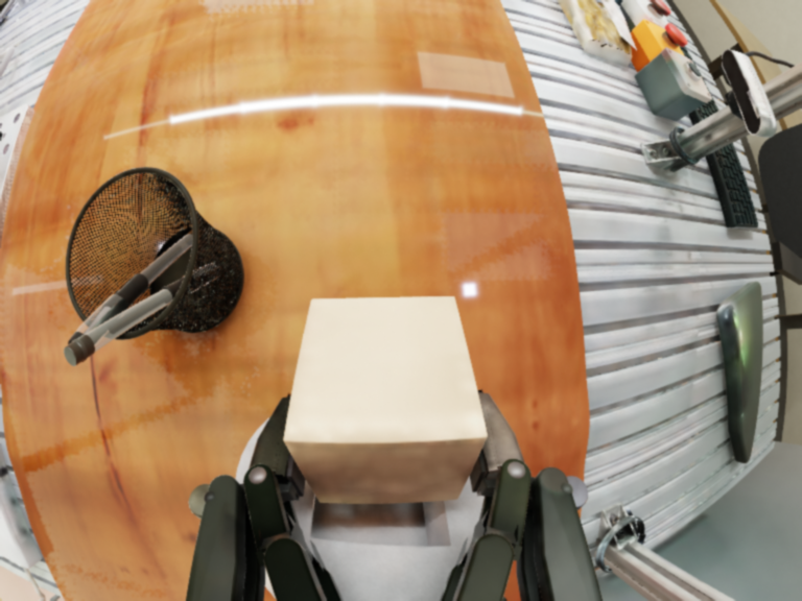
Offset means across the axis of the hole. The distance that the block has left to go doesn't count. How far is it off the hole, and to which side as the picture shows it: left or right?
3.8 mm to the left
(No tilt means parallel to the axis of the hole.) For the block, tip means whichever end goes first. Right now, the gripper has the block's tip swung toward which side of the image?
Right
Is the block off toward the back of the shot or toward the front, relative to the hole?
Toward the back
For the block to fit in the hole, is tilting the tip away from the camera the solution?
No
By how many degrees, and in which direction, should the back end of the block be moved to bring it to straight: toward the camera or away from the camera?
16°, away from the camera
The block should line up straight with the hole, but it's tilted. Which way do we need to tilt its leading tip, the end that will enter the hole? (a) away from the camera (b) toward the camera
b
